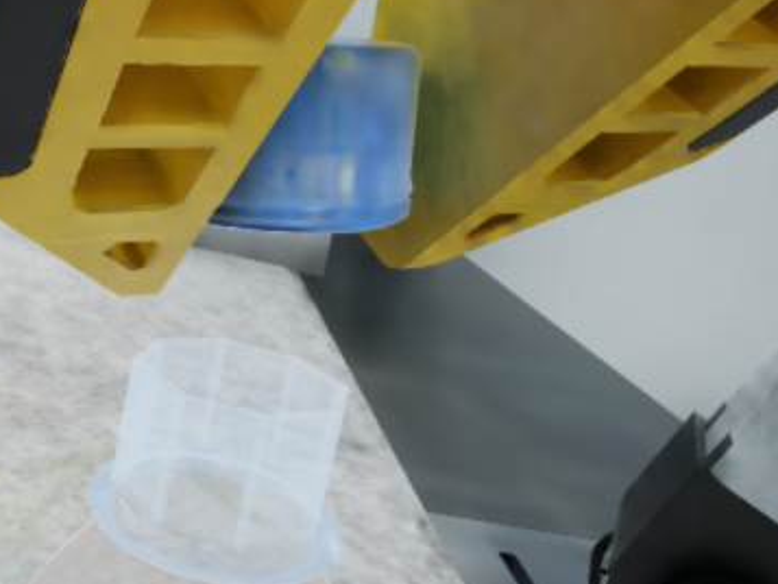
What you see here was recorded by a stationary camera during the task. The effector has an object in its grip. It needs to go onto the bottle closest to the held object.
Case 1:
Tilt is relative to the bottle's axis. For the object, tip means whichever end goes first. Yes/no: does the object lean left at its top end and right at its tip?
yes
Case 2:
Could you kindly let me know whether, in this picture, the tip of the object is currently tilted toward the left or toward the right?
The tip is tilted toward the right.
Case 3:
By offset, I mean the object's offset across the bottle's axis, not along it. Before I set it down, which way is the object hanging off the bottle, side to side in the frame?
Left
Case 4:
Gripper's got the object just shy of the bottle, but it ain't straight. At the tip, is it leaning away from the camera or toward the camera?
Away
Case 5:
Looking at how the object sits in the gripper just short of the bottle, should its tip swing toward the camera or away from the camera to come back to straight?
Its tip should swing 3° toward the camera.
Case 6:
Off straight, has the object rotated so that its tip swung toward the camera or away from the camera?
Away from the camera
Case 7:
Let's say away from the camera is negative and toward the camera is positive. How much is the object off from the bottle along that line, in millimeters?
-2 mm
